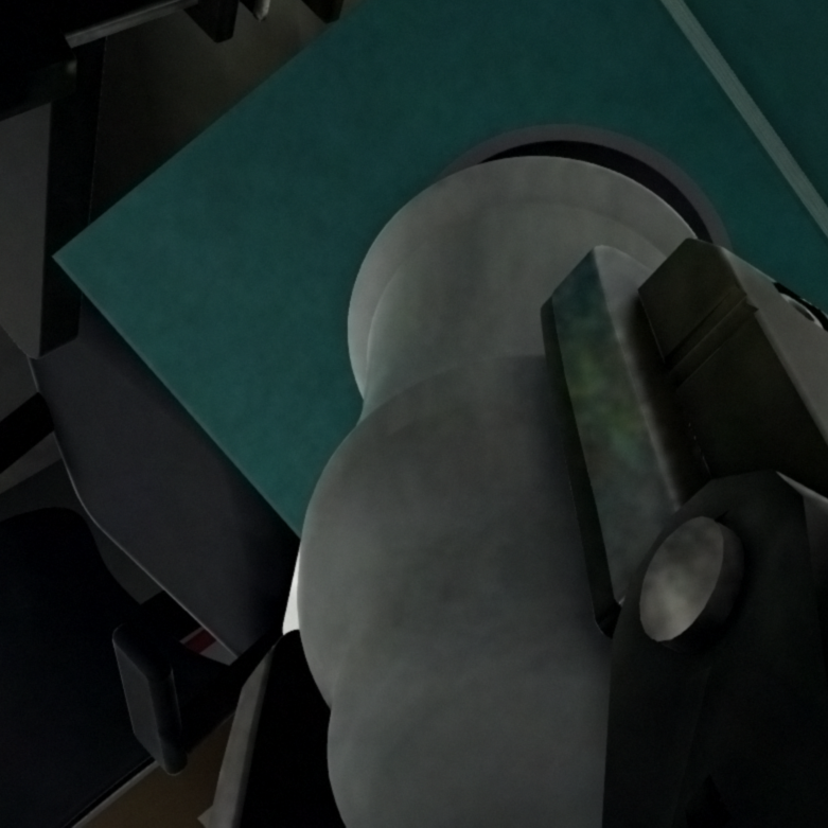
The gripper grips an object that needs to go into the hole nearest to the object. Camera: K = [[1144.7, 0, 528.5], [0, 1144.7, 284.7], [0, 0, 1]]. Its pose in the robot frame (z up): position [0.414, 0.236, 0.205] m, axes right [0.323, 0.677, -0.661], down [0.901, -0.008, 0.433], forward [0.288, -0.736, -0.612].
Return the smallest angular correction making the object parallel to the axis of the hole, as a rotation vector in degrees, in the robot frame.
[6, -4, 3]

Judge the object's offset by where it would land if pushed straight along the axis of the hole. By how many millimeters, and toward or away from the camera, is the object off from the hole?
6 mm toward the camera.

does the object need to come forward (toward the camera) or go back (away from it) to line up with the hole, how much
back, 6 mm

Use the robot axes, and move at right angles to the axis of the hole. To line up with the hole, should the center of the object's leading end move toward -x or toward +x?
+x

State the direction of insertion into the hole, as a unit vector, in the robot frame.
[0.00, -0.59, -0.81]

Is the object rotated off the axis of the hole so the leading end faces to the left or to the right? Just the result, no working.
left

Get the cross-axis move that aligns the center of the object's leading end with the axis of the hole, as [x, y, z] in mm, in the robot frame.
[6.2, -1.7, 1.2]
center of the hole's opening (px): [564, 292]
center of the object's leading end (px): [536, 333]
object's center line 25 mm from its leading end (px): [537, 440]
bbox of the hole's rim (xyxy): [412, 141, 721, 431]
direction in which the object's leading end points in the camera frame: [0.00, -0.39, 0.92]
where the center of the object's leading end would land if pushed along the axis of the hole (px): [564, 251]
